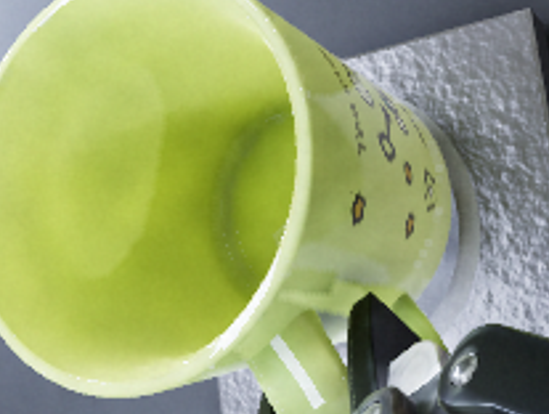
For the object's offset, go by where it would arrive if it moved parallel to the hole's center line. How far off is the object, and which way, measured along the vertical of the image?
7 mm toward the top
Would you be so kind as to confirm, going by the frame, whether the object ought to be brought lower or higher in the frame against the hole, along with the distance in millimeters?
Lower, 7 mm
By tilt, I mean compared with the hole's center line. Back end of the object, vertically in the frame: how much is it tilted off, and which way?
6°, up
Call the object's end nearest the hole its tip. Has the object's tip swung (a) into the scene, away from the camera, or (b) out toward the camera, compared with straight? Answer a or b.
a
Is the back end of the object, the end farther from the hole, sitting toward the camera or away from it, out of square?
Toward the camera
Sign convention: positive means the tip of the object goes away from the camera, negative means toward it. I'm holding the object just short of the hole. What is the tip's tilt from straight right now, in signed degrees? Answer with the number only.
3
